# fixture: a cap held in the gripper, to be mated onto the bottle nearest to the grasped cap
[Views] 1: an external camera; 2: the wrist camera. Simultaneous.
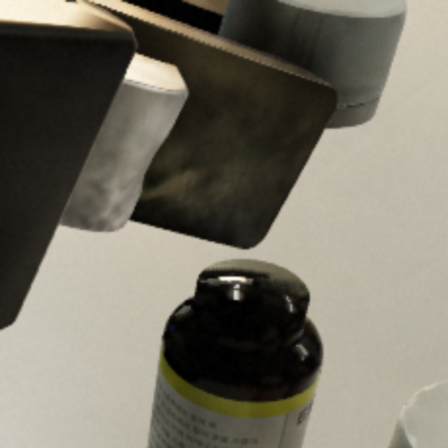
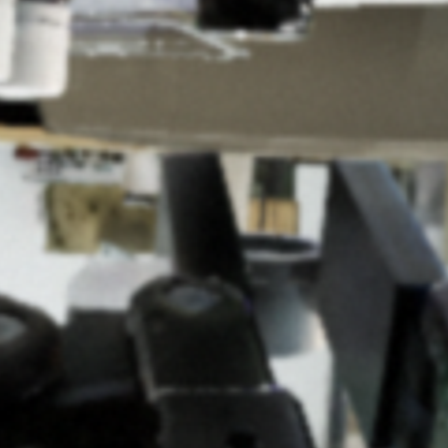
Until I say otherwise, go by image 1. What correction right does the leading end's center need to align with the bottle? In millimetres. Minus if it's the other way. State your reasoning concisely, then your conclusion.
Leading end at (290, 94), bottle at (252, 289)
Gap along the axis ≈ 28.7 mm
Pushed straight on, it lands at (254, 280)
Its miss has a component of 0.2 px right
Scale that way ≈ 7.13 px/mm
Offset = 0.2 / 7.13 = 0.0 mm
=> 0.0
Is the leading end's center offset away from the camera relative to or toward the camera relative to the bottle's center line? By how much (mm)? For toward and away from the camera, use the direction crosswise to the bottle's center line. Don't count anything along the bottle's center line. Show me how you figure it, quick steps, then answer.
Image 1: leading end at (290, 94), bottle at (252, 289)
Image 2: leading end at (257, 244), bottle at (253, 33)
Let g be the gap along the axis, d the offset away from image 1's camera, and s the offset to the right in image 1
s ≈ 0.0 mm
In image 1 it looks 25.4 mm out along the axis: 0.83 g + 0.55 d = 25.4
In image 2 it looks 1.7 mm across the axis (right is positive): 0.7 d - 0.72 s = 1.7
Solving: g = 29.0 mm, d = 2.4 mm
=> 2.4 mm away
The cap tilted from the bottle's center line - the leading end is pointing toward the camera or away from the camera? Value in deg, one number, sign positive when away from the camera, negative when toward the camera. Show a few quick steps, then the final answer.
If it were straight, the cap would be seen about 66° from end-on
It's seen about 71° from end-on
Its rear end leans 71 - 66 = 5° away from the camera, so its leading end points toward the camera
=> -5
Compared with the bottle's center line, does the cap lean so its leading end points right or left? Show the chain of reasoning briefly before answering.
Leading end at (290, 94)
10 mm back along its center line: (312, 17)
If it were straight, that would be at (305, 18)
The difference has a component of 7.2 px right
At about 8.37 px/mm, that's 7.2 / 8.37 = 0.9 mm
Its rear end leans asin(0.9 / 10) = 5° that way, so its leading end points left
=> left
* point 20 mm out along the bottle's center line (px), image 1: (277, 164)
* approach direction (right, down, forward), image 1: [-0.02, 0.79, 0.61]
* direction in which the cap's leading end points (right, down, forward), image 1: [-0.12, 0.81, 0.57]
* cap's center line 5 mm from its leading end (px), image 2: (254, 279)
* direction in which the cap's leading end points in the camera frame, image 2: [0.05, -1.00, 0.00]
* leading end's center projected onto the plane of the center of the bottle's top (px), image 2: (265, 35)
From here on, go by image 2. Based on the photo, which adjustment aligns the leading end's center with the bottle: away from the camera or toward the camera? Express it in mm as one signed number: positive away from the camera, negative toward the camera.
-1.8
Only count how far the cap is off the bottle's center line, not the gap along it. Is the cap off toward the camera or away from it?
away
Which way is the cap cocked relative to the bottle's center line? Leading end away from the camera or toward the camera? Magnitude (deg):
6° toward
